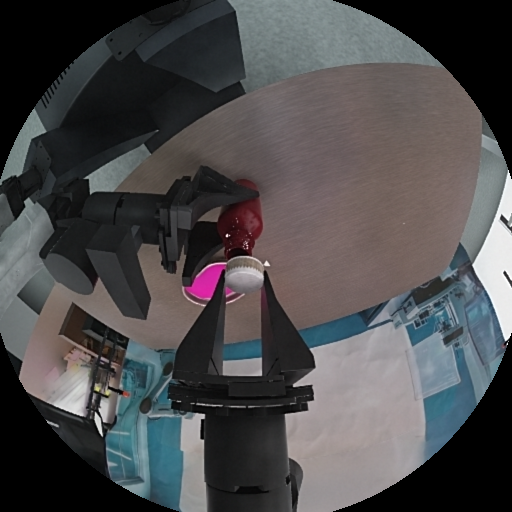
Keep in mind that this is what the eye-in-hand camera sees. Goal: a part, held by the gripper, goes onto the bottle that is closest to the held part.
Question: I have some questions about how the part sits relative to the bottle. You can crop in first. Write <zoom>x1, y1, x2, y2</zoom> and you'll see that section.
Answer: <zoom>190, 200, 300, 310</zoom>
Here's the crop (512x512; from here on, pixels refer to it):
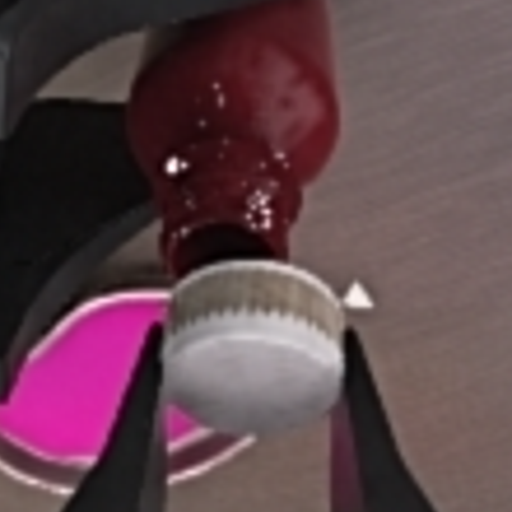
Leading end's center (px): (253, 319)
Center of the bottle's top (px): (222, 262)
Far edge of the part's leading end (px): (249, 370)
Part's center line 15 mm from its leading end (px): (250, 392)
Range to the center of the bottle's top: 17.6 cm
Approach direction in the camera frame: [-0.02, -0.70, 0.71]
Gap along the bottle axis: 0.0285 m
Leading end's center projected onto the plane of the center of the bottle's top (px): (256, 209)
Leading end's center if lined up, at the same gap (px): (216, 371)
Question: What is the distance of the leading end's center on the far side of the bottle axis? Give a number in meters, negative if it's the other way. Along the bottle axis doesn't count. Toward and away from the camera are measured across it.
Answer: -0.0147
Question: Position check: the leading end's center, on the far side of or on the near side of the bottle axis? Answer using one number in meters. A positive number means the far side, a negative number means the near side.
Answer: -0.0147
